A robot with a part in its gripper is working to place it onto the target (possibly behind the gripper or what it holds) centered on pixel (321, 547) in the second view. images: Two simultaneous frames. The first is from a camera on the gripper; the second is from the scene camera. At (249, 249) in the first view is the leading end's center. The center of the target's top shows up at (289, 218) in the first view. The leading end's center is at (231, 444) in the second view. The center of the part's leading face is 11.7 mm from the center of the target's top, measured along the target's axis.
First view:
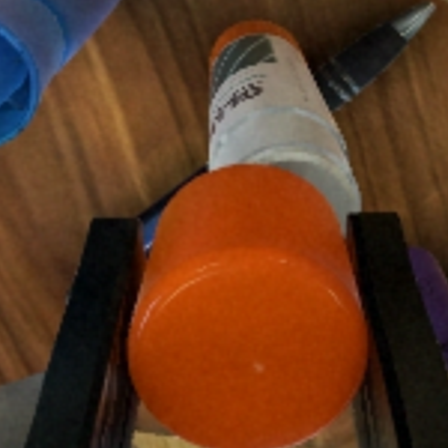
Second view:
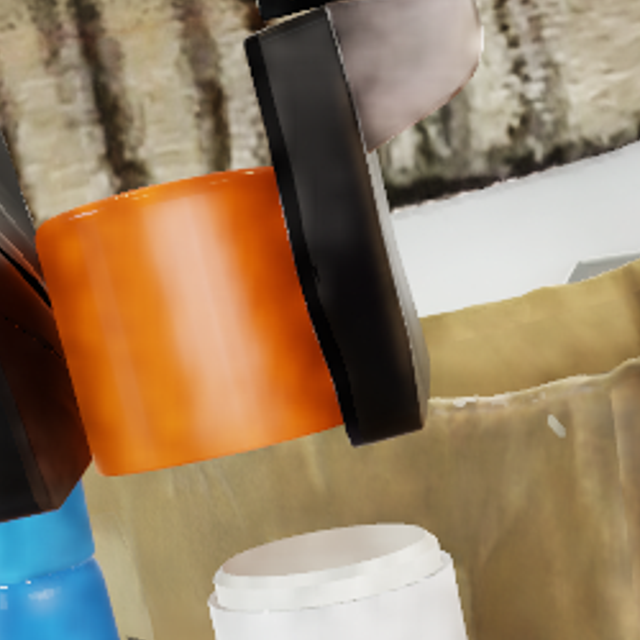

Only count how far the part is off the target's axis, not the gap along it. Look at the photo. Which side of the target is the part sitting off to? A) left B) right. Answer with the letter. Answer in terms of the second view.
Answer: A
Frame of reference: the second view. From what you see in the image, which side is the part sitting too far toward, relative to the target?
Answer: The left
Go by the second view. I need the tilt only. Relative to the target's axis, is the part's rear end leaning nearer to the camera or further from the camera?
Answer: Further
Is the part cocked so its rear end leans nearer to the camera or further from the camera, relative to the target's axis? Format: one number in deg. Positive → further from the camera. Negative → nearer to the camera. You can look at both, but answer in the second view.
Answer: 2
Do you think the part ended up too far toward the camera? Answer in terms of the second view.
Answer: No
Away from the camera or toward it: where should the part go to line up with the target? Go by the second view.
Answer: Toward it
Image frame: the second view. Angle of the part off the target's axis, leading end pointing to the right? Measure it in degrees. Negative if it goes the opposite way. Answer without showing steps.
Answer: 2
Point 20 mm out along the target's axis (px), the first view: (305, 288)
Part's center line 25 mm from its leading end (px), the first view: (254, 359)
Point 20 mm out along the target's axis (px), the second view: (282, 351)
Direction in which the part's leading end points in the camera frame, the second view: [0.22, 0.97, 0.13]
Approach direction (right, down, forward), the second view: [0.19, 0.97, 0.16]
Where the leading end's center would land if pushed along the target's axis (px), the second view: (254, 555)
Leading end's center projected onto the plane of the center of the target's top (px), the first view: (244, 212)
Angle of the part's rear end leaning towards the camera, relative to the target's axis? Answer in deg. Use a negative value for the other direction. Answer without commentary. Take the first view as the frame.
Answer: 2
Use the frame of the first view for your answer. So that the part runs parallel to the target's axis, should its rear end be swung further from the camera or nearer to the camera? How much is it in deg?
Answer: Further, 2°
